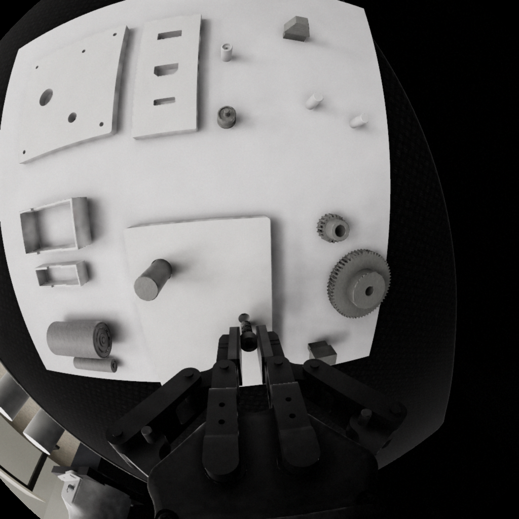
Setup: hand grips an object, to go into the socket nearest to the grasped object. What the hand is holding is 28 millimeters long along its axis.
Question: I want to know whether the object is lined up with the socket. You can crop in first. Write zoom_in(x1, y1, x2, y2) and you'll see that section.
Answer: zoom_in(190, 280, 290, 380)
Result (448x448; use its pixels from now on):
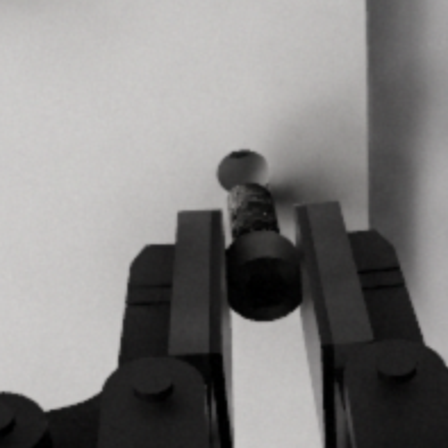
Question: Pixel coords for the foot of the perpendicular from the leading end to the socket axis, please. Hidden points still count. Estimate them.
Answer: [244, 174]
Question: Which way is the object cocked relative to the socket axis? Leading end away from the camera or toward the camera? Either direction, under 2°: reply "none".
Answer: none
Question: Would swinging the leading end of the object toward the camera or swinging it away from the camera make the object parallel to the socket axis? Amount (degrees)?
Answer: Toward, 1.3°
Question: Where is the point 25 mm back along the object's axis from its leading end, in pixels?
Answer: [263, 280]
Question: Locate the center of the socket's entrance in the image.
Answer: [243, 173]
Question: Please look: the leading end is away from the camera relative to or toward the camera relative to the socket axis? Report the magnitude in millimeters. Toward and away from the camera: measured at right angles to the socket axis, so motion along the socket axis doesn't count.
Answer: Away, 5.5 mm
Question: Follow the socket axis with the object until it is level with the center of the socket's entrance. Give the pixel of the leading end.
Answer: [249, 199]
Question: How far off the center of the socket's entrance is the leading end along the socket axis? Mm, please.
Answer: 0.4 mm
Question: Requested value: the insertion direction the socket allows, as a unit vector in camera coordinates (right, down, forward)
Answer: [-0.14, -0.26, 0.96]
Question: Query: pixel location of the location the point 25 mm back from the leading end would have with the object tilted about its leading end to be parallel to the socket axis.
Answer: [264, 283]
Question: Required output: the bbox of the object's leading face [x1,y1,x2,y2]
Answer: [226, 180, 272, 220]
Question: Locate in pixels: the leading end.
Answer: [249, 200]
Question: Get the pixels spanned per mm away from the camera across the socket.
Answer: 5.0
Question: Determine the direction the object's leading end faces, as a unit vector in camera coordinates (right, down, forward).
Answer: [-0.14, -0.24, 0.96]
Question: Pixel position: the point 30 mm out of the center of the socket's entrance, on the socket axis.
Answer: [261, 272]
